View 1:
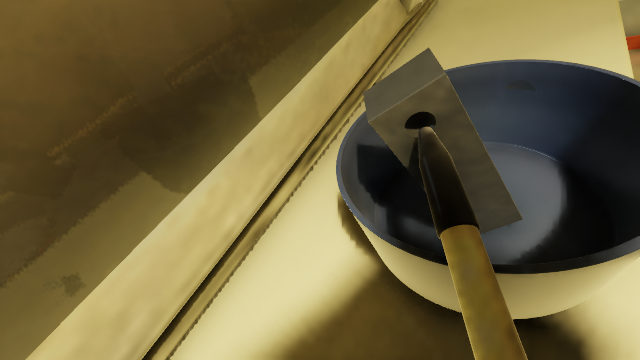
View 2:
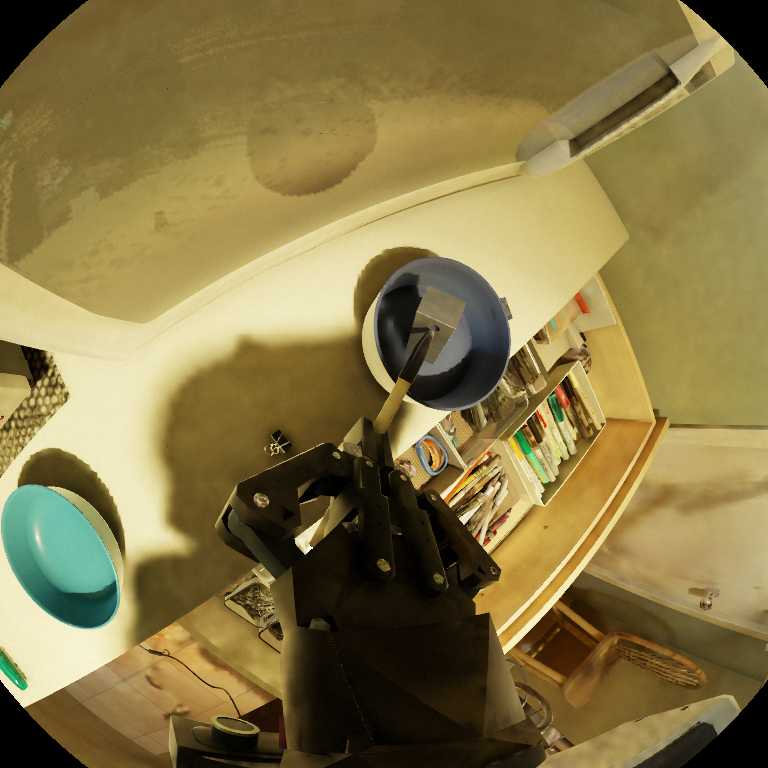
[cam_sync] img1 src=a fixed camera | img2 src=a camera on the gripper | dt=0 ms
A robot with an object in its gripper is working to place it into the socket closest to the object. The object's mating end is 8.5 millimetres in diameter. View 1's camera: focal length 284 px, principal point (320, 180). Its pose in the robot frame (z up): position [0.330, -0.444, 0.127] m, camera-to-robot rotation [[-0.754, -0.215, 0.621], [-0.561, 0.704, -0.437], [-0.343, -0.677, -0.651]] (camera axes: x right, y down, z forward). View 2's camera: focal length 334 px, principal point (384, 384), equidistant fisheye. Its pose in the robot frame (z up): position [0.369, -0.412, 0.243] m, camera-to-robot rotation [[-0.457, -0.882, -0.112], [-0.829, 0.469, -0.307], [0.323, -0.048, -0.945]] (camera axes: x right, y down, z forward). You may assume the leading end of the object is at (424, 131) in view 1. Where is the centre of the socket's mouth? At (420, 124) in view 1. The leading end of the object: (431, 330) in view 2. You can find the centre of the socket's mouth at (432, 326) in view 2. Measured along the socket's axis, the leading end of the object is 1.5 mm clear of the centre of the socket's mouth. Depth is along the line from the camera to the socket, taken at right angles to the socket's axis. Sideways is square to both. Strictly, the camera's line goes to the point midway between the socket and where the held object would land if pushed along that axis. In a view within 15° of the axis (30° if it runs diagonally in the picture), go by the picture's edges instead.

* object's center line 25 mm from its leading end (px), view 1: (447, 200)
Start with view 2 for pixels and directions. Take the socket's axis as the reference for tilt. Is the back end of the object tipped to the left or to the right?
left
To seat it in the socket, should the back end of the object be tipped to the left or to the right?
right
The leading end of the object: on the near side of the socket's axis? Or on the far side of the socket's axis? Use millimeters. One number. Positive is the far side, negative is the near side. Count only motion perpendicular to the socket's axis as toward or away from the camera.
1.8
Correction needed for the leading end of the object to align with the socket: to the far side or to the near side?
near side
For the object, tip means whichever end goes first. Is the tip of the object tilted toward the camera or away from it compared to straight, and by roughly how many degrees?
Toward the camera, 7°
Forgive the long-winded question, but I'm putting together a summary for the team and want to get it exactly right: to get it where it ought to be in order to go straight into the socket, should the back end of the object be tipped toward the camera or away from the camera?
Toward
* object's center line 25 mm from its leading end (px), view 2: (412, 367)
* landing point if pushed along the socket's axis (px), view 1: (423, 128)
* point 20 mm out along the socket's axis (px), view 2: (419, 356)
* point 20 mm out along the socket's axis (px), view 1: (437, 169)
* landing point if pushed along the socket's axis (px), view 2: (432, 328)
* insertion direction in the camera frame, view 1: [0.03, -0.70, 0.71]
